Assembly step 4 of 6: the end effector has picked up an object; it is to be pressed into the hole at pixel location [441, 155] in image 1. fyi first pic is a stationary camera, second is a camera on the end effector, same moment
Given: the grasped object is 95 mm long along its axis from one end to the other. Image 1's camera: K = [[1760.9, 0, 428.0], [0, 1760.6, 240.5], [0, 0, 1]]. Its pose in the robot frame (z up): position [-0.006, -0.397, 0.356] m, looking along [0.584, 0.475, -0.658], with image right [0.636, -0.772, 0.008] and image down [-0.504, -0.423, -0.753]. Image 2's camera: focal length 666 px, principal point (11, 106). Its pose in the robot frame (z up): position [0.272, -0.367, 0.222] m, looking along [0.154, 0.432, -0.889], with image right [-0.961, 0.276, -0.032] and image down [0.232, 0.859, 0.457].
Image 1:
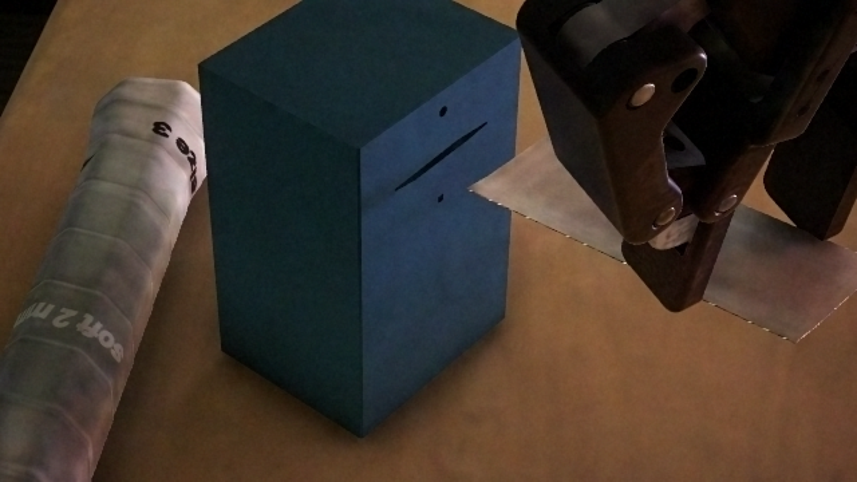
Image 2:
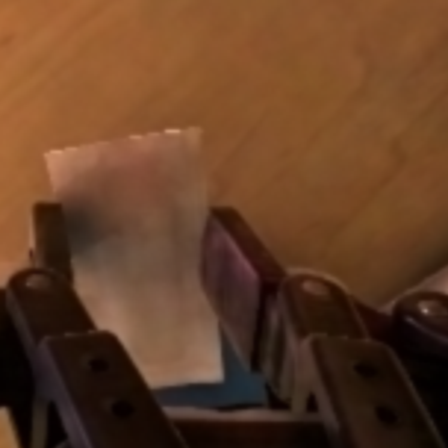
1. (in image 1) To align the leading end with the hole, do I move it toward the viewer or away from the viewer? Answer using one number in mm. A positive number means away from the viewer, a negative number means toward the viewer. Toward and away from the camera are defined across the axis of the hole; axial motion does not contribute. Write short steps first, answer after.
Image 1: leading end at (513, 157), hole at (441, 155)
Image 2: leading end at (163, 387), hole at (208, 412)
Let g be the gap along the axis, d the offset away from image 1's camera, and s the offset downward in image 1
s ≈ -7.8 mm
In image 1 it looks 16.3 mm out along the axis: 0.87 g + 0.49 d = 16.3
In image 2 it looks -11.2 mm across the axis (right is positive): -0.73 d + 0.68 s = -11.2
Solving: g = 14.2 mm, d = 8.1 mm
So: -8.1
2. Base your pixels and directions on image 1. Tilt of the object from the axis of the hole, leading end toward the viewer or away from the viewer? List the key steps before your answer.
If it were straight, the object would be seen about 63° from end-on
It's seen about 56° from end-on
Its rear end leans 63 - 56 = 7° toward the viewer, so its leading end points away from the viewer
So: away
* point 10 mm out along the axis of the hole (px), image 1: (472, 171)
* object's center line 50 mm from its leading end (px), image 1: (674, 229)
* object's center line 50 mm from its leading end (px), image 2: (144, 275)
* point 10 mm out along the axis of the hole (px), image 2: (203, 390)
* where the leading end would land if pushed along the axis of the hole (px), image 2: (171, 417)
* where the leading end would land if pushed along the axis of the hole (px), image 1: (469, 135)
